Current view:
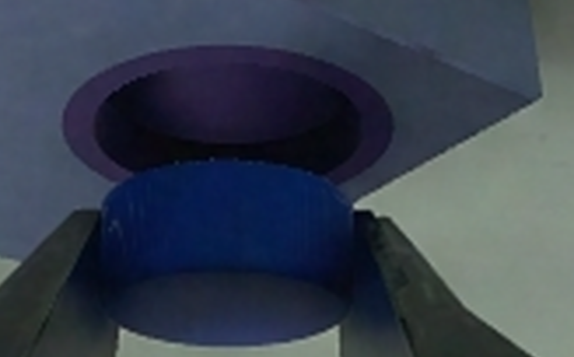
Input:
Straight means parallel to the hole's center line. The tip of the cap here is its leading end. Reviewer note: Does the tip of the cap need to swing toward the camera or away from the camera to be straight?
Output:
The tip needs to swing 2° away from the camera.
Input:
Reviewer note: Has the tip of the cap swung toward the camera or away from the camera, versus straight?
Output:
The tip has swung 2° toward the camera.
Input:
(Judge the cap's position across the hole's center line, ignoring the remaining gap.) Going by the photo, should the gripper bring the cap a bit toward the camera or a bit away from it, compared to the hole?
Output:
A bit toward the camera, 2.4 mm.
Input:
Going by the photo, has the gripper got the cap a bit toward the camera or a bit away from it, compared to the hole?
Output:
A bit away from the camera, 2.4 mm.
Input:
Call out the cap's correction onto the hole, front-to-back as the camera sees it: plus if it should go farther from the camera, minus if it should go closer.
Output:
-2.4 mm
